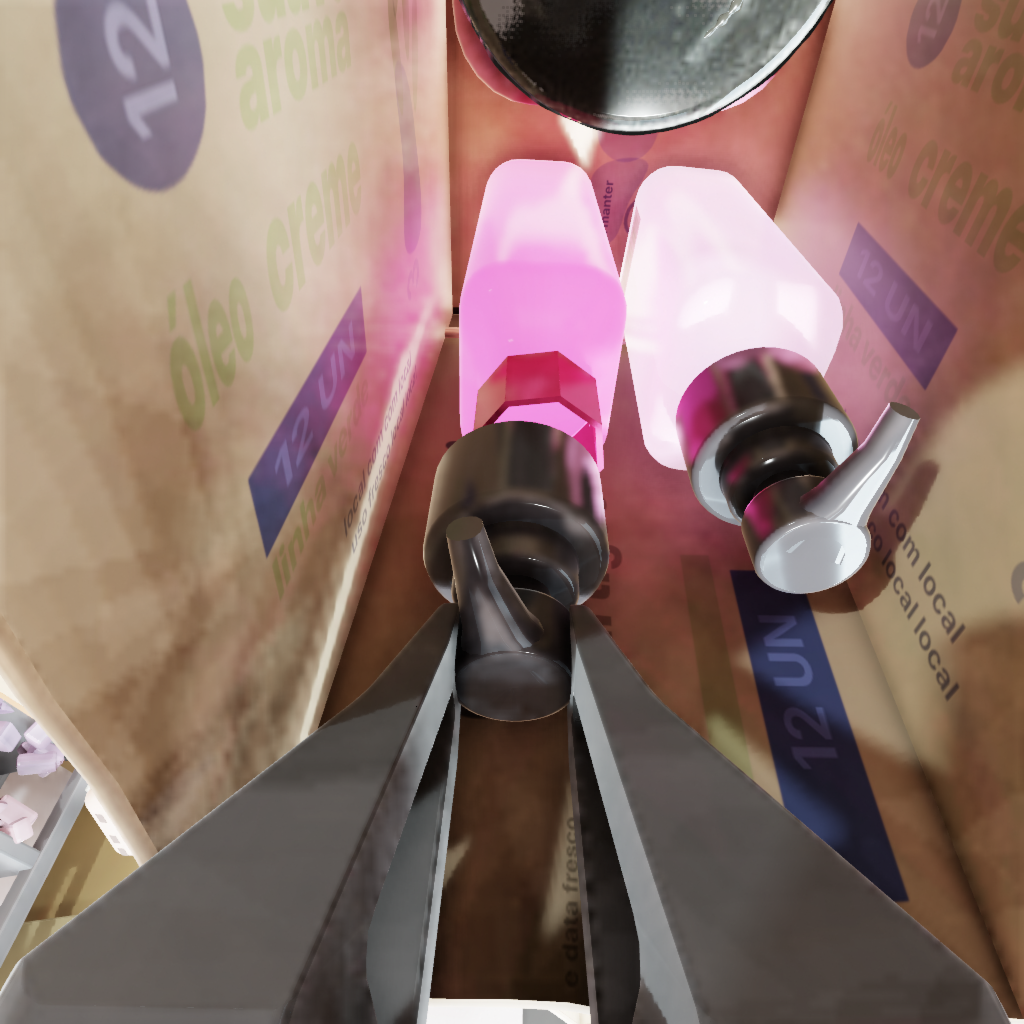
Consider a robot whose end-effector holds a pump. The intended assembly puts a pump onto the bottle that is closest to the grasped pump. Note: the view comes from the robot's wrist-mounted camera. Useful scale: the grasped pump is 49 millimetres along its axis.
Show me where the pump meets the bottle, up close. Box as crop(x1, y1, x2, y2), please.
crop(370, 340, 830, 800)
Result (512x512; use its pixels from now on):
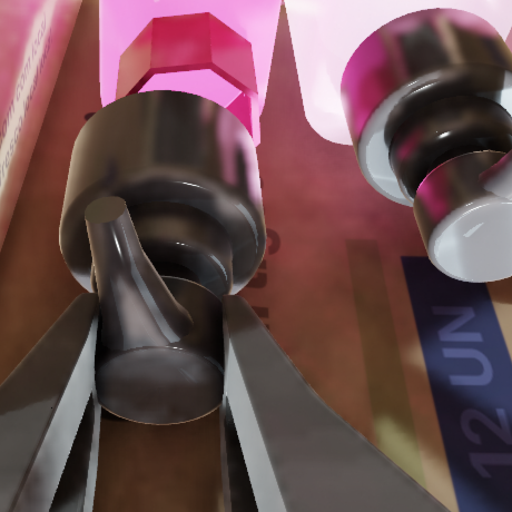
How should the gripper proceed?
Move the pump 5 mm right and 4 mm toward the camera. Then push it straight on.
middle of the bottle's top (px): (188, 125)
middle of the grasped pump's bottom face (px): (164, 167)
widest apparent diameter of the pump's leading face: 185 px
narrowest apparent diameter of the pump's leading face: 143 px
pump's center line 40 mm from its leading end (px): (160, 336)
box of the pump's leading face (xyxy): [72, 90, 256, 233]
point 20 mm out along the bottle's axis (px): (188, 193)
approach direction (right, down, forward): [0.02, -0.66, 0.75]
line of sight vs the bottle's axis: 36°
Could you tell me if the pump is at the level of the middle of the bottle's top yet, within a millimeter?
no
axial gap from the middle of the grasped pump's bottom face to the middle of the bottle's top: 9 mm
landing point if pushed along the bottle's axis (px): (164, 139)
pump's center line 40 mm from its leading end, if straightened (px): (159, 335)
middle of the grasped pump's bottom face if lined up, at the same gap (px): (188, 153)
